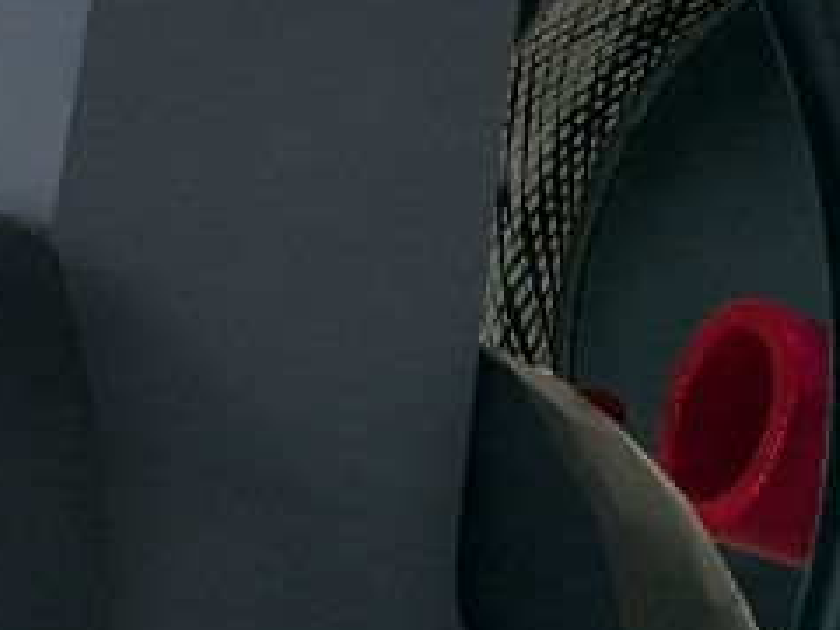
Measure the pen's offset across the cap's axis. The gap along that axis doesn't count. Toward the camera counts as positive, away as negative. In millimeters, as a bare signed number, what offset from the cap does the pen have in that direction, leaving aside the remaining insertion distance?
-7

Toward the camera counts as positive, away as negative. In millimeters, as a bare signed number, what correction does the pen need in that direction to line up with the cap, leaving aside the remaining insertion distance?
7

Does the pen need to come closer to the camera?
Yes.

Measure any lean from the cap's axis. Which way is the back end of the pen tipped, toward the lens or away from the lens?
Toward the lens

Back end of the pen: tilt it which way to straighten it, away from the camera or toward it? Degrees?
Away from the camera, 18°

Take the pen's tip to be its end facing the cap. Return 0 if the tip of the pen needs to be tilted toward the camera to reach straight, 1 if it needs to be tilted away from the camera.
0

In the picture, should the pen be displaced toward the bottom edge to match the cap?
No

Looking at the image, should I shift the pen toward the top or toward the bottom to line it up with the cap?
Shift it toward the top of the image.

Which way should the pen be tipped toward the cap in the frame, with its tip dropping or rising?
dropping

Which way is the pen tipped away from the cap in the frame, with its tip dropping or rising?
rising
